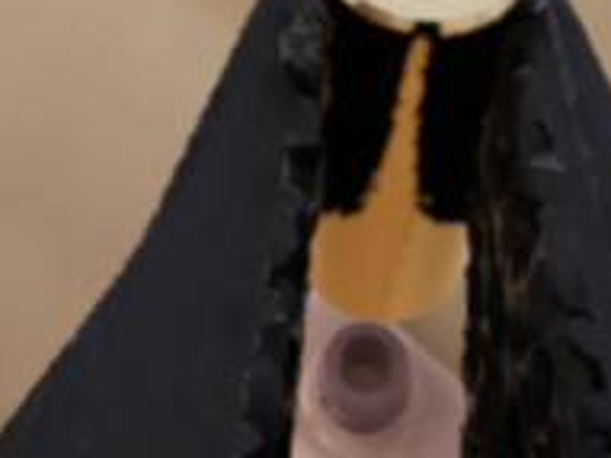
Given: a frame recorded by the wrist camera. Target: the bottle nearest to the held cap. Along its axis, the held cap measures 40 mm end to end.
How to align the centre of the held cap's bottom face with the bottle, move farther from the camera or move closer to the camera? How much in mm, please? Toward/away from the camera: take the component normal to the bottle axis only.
0.8 mm closer
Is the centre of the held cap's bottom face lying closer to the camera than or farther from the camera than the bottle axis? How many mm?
0.8 mm farther
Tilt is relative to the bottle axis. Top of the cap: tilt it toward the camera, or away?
Toward
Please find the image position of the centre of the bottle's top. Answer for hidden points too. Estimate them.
(366, 363)
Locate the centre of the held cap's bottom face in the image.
(381, 245)
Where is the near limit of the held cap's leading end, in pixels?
(370, 321)
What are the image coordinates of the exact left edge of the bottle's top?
(322, 355)
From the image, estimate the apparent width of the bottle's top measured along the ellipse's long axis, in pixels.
90
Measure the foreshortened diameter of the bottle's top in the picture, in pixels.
85
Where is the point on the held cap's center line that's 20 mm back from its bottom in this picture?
(400, 119)
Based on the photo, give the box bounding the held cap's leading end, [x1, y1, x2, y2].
[298, 175, 464, 322]
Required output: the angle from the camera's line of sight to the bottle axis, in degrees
20
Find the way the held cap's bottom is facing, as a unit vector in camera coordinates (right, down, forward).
[-0.03, 0.70, 0.71]
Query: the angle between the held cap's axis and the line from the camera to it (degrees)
31
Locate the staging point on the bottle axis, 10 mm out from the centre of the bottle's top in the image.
(371, 330)
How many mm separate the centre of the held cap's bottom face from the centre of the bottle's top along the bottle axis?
29.1 mm
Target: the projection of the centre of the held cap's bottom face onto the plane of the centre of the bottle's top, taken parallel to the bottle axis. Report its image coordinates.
(365, 356)
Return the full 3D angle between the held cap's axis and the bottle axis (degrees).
5
